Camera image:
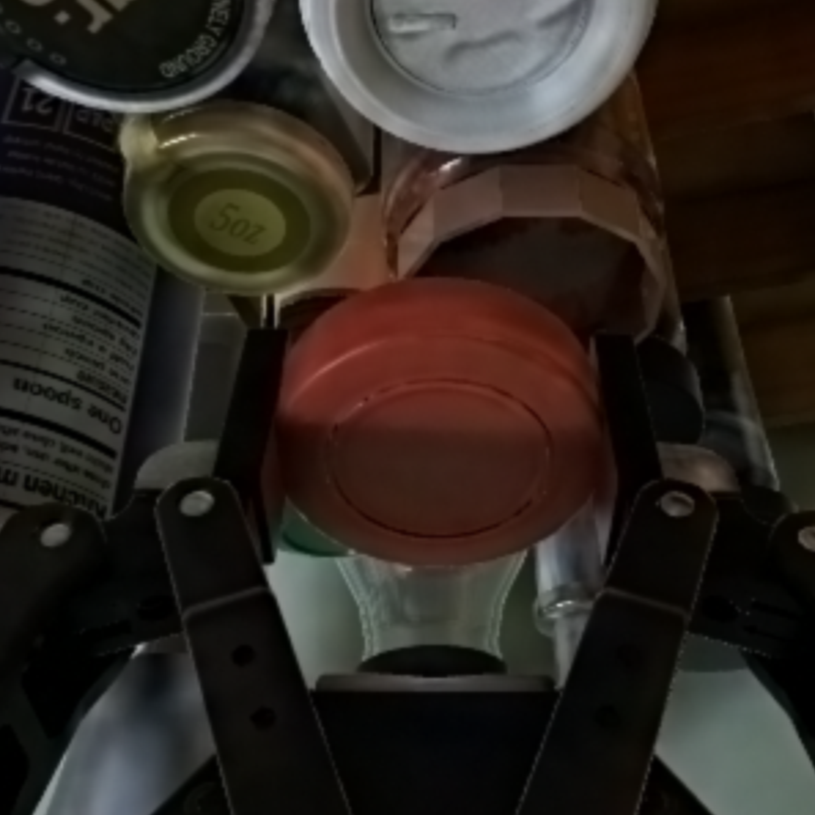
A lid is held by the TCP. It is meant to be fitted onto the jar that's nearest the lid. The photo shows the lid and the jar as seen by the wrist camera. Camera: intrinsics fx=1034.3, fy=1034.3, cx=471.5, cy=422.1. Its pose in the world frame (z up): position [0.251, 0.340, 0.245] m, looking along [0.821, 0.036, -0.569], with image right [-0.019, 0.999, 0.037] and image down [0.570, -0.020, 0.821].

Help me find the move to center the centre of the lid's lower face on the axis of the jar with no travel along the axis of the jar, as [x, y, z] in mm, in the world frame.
[-5.2, 16.9, 0.0]
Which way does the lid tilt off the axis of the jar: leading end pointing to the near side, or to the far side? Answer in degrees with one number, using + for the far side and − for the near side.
12
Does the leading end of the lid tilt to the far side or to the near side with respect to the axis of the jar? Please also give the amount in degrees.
12° to the far side
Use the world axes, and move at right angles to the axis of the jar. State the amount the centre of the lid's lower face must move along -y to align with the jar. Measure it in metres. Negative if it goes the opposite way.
-0.0169
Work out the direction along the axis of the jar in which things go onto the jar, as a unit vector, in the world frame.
[0.00, 0.00, -1.00]
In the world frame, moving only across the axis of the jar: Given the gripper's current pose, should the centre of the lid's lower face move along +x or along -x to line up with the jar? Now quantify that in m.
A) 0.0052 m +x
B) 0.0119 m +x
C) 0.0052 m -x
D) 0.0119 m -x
C
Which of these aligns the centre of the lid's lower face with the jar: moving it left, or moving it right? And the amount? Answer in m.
0.0172 m right
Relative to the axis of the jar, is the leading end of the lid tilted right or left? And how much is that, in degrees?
0°
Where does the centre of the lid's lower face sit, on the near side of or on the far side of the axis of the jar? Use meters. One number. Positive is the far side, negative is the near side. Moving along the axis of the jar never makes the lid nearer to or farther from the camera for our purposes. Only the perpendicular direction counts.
0.0041
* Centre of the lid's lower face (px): (438, 405)
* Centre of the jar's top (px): (529, 307)
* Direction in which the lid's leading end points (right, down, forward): [-0.03, -0.69, 0.73]
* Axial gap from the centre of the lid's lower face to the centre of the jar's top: 0.0177 m
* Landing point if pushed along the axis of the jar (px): (436, 327)
